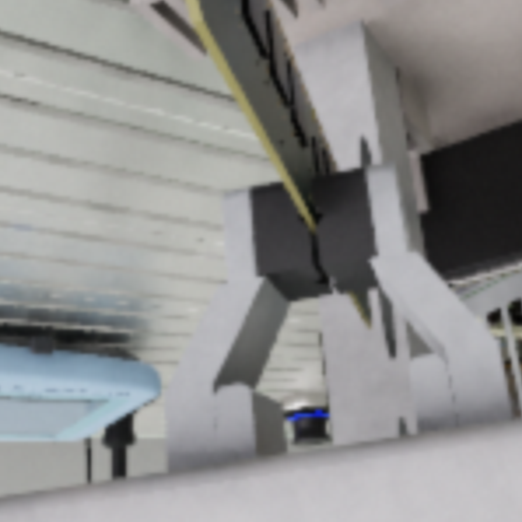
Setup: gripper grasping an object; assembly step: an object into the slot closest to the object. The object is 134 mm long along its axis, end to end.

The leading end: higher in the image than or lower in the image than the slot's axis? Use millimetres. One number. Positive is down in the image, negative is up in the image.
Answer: 3.9
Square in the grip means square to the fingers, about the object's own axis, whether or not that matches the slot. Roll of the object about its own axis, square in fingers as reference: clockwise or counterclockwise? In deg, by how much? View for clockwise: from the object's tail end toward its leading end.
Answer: 0 deg
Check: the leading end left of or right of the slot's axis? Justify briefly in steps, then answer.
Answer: Leading end at [363, 274], slot at [386, 310]
Gap along the axis ≈ 48.3 mm
Pushed straight in, it lands at [425, 317]
Its miss has a component of 39.0 px right
Scale that way ≈ 2.91 px/mm
Offset = 39.0 / 2.91 = 13.4 mm
Answer: right
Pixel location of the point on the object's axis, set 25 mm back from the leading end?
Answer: [349, 242]
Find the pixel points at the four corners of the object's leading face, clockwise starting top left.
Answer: [355, 227], [359, 226], [373, 325], [368, 325]
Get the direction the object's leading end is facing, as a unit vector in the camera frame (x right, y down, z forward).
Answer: [0.15, 0.34, 0.93]
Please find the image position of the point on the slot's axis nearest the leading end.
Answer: [319, 267]
